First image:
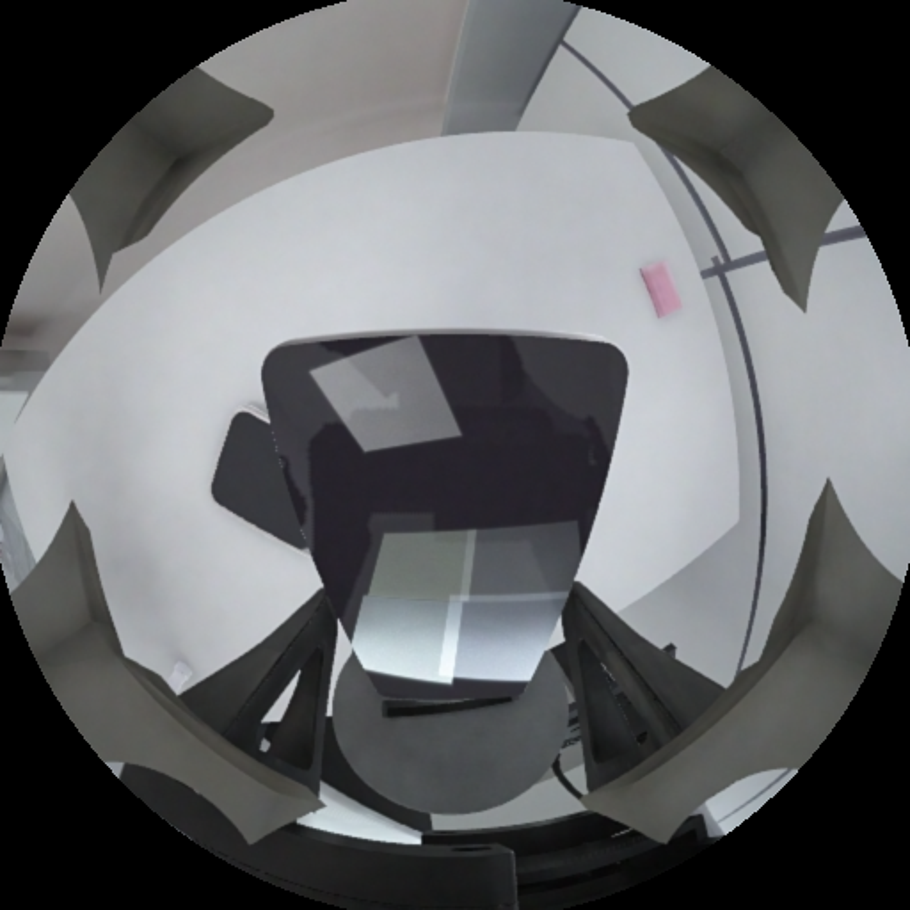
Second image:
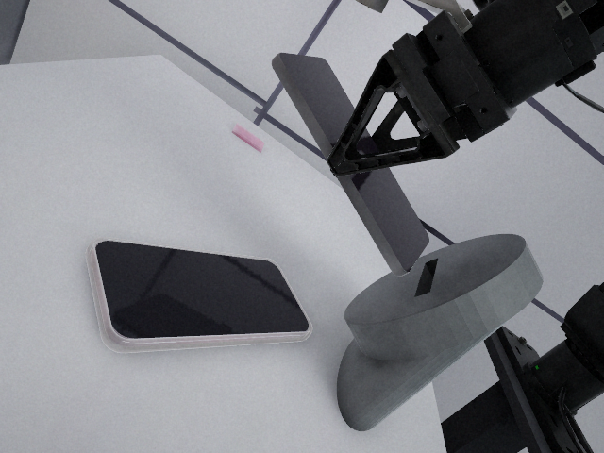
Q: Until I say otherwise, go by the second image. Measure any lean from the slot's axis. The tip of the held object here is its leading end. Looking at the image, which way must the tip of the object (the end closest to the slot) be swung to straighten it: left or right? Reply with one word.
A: left
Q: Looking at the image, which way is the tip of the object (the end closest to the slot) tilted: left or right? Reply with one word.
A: right
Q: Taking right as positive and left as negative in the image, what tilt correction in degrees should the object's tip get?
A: -3°
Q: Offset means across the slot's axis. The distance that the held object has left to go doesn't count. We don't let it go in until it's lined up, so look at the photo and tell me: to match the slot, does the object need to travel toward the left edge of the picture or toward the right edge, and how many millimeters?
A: Toward the right edge, 2 mm
